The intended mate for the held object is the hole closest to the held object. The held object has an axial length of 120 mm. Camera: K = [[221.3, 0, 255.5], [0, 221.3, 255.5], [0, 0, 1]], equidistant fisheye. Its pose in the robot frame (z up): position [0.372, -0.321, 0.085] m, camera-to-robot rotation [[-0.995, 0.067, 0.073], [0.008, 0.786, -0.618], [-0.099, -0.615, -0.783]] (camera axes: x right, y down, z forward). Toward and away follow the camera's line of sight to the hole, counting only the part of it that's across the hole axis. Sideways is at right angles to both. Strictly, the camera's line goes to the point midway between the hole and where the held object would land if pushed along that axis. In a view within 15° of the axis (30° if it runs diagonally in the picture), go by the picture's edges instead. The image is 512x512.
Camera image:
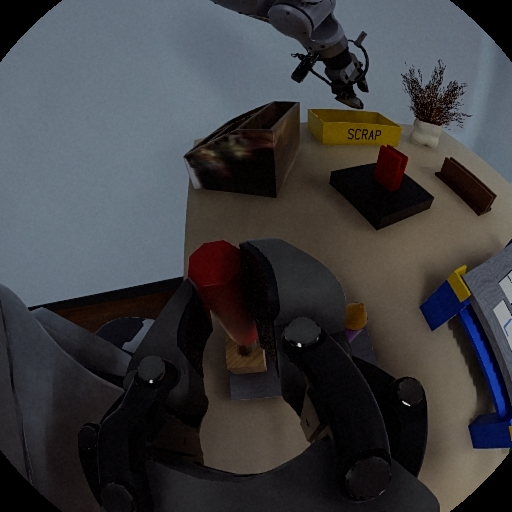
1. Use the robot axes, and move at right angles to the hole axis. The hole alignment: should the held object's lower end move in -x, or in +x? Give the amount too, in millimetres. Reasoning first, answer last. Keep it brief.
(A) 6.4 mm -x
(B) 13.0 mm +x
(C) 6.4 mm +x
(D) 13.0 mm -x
Move right ≈ -7.0 mm, along [-0.89, -0.46, 0.00]
Move away from the camera ≈ 0.3 mm, along [0.46, -0.89, 0.00]
x: -7.0 × -0.89 + 0.3 × 0.46 = 6.4 mm
Final answer: C
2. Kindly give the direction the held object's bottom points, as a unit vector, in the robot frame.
[0.02, -0.05, -1.00]
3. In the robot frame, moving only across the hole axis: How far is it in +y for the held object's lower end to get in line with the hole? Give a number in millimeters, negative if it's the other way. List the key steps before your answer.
Move right ≈ -7.0 mm, along [-0.89, -0.46, 0.00]
Move away from the camera ≈ 0.3 mm, along [0.46, -0.89, 0.00]
y: -7.0 × -0.46 + 0.3 × -0.89 = 3.0 mm
Final answer: 3.0
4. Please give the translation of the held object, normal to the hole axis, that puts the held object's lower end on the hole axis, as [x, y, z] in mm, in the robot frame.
[6.3, 3.0, 0.0]
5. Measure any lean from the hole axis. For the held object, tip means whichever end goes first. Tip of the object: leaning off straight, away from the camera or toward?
Away
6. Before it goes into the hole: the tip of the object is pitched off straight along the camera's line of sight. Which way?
Away from the lens
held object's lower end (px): (251, 345)
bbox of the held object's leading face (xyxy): [246, 339, 256, 350]
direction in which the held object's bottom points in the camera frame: [0.08, 0.58, 0.81]
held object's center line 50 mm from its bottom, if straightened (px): (241, 323)
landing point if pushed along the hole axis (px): (251, 345)
